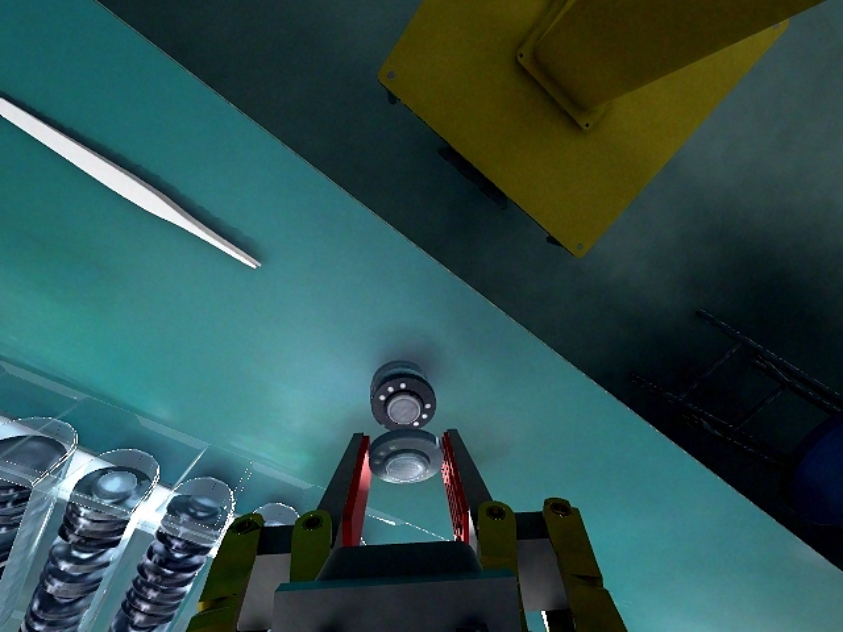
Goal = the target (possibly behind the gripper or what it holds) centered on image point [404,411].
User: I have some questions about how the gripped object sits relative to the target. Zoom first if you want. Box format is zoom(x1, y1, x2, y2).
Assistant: zoom(330, 370, 490, 530)
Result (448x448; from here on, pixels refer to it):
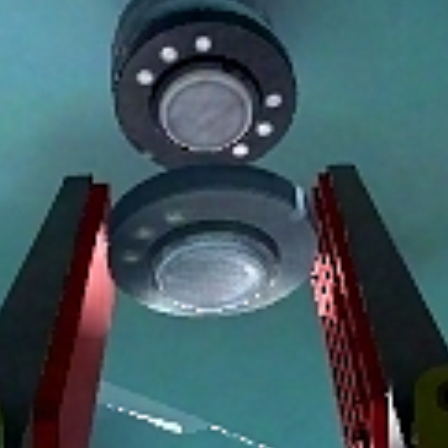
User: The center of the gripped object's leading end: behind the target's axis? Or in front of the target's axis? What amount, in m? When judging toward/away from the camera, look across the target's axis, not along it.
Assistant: 0.0068 m behind
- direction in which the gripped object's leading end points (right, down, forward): [-0.07, -0.54, 0.84]
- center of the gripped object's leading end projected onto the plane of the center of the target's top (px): (209, 144)
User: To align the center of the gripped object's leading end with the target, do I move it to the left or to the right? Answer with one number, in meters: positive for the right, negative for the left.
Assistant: -0.0003
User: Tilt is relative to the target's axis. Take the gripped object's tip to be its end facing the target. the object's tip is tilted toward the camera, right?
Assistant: yes
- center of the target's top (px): (206, 115)
